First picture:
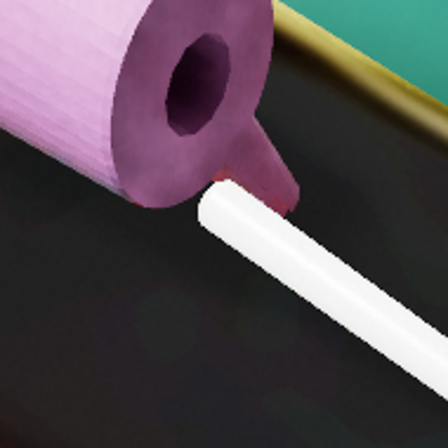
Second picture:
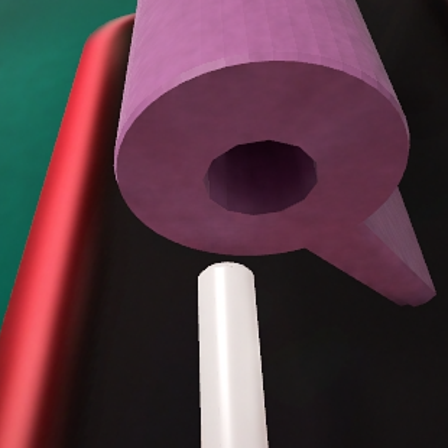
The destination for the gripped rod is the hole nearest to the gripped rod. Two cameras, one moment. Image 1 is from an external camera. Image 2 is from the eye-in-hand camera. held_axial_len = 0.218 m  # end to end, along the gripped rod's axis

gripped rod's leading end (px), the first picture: (209,198)
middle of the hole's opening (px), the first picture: (199,86)
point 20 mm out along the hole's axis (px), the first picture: (416,215)
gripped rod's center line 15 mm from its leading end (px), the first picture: (359,306)
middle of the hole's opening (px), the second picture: (260,181)
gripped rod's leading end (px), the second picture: (225,269)
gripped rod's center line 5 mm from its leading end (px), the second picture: (228,329)
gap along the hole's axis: 3 mm
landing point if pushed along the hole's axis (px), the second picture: (224,237)
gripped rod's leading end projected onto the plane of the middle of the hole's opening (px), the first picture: (175,178)

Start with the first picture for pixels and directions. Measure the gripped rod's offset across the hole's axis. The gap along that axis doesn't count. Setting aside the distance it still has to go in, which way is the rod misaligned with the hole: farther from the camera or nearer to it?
Farther

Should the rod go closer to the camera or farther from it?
Closer

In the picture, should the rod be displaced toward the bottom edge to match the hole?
No

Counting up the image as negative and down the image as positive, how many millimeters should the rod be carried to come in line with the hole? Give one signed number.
-8 mm

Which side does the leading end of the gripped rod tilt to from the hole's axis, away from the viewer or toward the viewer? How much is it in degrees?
toward, 7 degrees
